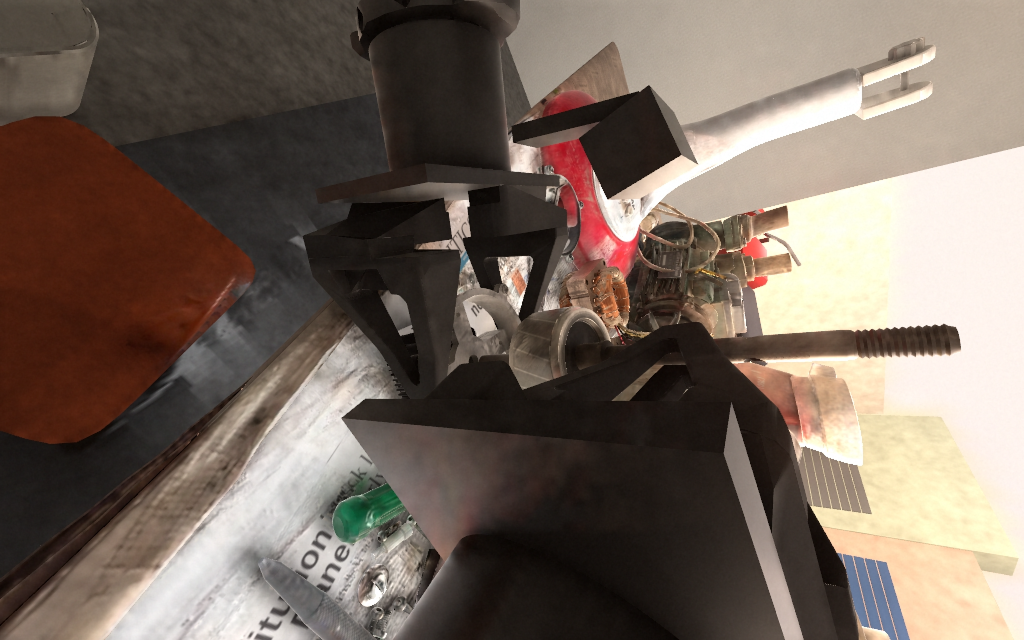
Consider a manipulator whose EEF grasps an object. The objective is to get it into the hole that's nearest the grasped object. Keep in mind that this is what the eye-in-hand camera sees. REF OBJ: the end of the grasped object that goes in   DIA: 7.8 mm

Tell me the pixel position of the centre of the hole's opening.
(473, 361)

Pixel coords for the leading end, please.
(484, 362)

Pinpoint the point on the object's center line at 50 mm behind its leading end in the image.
(555, 358)

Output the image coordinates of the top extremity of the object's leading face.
(483, 355)

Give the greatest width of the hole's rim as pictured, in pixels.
15 px

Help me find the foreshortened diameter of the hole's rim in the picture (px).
10 px

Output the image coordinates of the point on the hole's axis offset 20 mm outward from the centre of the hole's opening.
(502, 360)

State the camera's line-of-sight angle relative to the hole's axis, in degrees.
48.5°

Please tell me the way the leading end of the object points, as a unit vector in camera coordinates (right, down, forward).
[-0.71, 0.11, 0.69]

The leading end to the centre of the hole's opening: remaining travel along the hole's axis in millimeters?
4.4 mm

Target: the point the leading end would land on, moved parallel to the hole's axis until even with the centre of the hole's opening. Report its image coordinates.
(478, 362)

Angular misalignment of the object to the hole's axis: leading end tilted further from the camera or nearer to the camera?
further

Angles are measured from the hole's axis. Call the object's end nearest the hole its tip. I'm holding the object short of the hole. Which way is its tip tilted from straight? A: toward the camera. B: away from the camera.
B

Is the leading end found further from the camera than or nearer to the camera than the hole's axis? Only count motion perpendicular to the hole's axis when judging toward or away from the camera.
further

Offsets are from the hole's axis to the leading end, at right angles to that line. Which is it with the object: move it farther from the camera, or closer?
Move it closer to the camera, 3.7 mm.

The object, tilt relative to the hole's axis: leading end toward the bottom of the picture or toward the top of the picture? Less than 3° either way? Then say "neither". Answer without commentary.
neither
